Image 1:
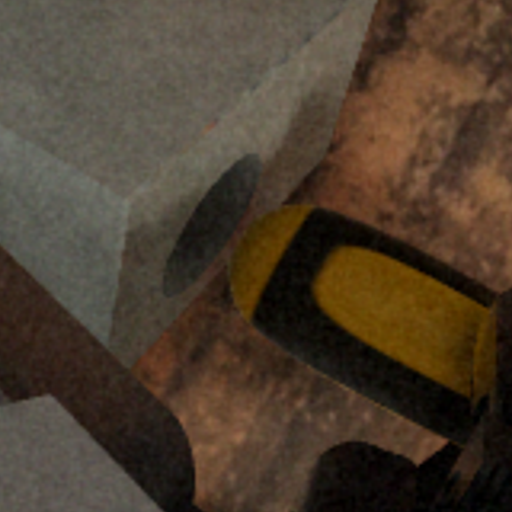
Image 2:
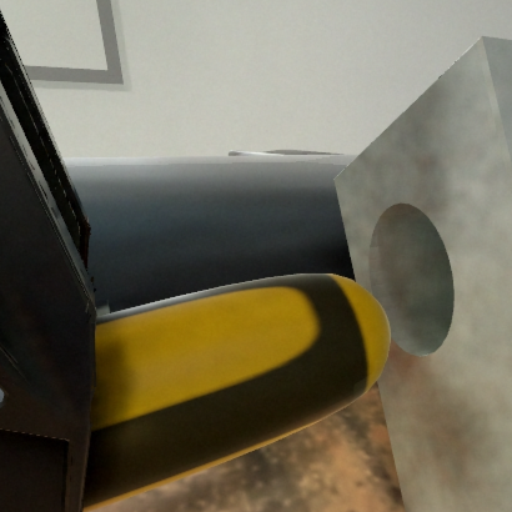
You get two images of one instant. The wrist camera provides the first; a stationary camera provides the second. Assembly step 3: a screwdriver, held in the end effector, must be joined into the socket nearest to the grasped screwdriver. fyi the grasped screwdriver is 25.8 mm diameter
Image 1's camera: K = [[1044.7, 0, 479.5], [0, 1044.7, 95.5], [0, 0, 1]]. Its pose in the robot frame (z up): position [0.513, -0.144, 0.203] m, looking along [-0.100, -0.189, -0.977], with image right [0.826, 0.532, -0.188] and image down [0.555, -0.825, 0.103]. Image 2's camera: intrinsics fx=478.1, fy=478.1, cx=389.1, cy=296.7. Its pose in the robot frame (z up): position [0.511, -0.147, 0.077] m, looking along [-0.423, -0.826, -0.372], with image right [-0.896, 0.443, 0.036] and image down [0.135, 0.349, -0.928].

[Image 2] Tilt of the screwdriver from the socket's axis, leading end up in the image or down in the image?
Up
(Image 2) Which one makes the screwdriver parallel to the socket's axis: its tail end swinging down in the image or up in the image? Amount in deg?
Up, 4 deg
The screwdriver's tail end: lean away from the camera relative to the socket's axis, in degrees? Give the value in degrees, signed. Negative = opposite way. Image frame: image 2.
+2
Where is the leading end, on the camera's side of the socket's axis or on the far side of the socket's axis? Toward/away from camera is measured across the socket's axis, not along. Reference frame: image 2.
Far side
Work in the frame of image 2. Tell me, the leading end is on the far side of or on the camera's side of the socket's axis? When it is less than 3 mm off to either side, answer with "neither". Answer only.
Far side
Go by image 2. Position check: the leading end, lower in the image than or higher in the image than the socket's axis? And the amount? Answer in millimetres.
Lower, 6.3 mm
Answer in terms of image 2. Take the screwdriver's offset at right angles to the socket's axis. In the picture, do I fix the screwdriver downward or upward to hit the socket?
Fix it upward in the picture.
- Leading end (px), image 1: [238, 239]
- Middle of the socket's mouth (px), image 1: [213, 224]
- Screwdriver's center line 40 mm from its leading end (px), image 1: [447, 352]
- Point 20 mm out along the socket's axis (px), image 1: [319, 287]
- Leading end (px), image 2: [381, 322]
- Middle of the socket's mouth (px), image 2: [405, 281]
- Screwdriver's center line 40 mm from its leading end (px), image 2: [143, 396]
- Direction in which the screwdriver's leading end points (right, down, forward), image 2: [0.85, -0.24, 0.46]
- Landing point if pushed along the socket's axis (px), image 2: [392, 319]
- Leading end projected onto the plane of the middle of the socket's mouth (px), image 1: [227, 232]
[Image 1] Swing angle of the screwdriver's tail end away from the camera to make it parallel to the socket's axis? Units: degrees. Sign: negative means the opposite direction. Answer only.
-4
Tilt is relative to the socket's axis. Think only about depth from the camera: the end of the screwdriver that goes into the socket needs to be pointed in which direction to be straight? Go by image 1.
Away from the camera
